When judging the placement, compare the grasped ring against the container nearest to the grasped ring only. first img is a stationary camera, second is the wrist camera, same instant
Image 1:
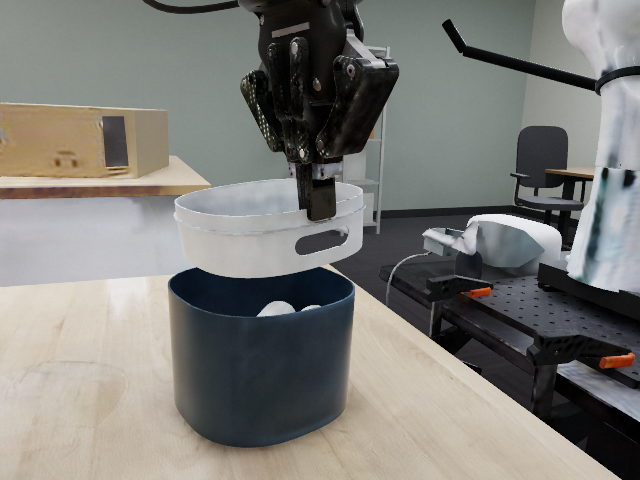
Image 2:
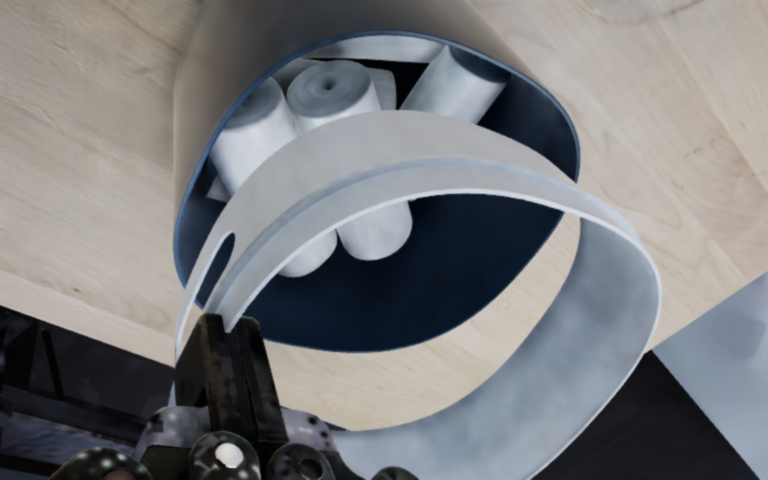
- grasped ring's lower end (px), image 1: [272, 246]
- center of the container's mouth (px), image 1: [262, 283]
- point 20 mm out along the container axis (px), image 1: [262, 258]
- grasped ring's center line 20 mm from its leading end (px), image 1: [270, 221]
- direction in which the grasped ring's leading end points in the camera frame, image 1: [0.05, 0.96, 0.28]
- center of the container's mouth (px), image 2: [383, 223]
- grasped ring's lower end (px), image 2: [389, 300]
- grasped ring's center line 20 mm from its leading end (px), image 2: [410, 344]
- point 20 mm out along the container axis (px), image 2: [399, 263]
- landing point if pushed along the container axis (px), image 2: [369, 242]
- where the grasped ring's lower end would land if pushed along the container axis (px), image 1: [272, 281]
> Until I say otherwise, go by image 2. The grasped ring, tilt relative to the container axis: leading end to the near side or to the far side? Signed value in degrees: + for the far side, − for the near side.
4
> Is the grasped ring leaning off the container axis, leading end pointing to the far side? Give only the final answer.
yes
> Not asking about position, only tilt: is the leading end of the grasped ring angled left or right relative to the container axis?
left
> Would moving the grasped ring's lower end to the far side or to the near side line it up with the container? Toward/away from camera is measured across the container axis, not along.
near side
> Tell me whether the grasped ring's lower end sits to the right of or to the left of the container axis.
left
